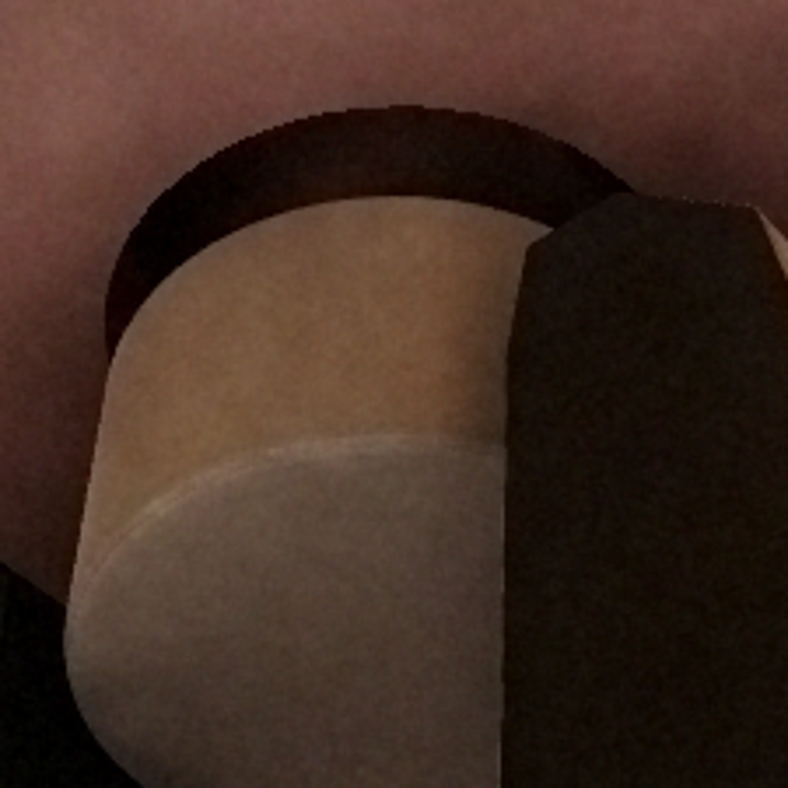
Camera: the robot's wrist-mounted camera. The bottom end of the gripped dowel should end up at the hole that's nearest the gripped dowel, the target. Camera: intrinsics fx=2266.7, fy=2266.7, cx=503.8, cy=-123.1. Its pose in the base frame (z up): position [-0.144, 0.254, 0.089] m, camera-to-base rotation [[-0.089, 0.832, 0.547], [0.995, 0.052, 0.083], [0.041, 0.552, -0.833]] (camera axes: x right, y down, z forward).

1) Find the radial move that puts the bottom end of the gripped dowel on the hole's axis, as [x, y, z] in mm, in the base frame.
[-1.6, -0.1, 0.0]
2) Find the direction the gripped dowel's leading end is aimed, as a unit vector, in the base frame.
[0.01, 0.02, -1.00]
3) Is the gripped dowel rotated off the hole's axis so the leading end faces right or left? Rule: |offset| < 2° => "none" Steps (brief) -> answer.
Leading end at [399, 411]
10 mm back along its center line: [395, 584]
If it were straight, that would be at [400, 586]
The difference has a component of 5.0 px left
At about 23.44 px/mm, that's 5.0 / 23.44 = 0.2 mm
Its tail end leans asin(0.2 / 10) = 1° that way, so its leading end points right
Final answer: none
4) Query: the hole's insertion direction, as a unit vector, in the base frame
[0.00, 0.00, -1.00]
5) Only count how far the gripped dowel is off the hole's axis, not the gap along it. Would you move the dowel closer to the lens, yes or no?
Yes
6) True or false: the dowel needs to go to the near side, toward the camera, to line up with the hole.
True
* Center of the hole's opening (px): [398, 333]
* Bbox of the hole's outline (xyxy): [104, 107, 688, 529]
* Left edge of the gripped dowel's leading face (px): [107, 411]
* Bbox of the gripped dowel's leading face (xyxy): [107, 189, 690, 604]
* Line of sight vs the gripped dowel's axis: 46°
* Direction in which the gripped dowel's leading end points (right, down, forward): [-0.02, -0.54, 0.84]
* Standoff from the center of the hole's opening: 3.4 mm
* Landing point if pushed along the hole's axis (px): [399, 357]
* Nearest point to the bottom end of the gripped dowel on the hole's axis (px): [399, 387]
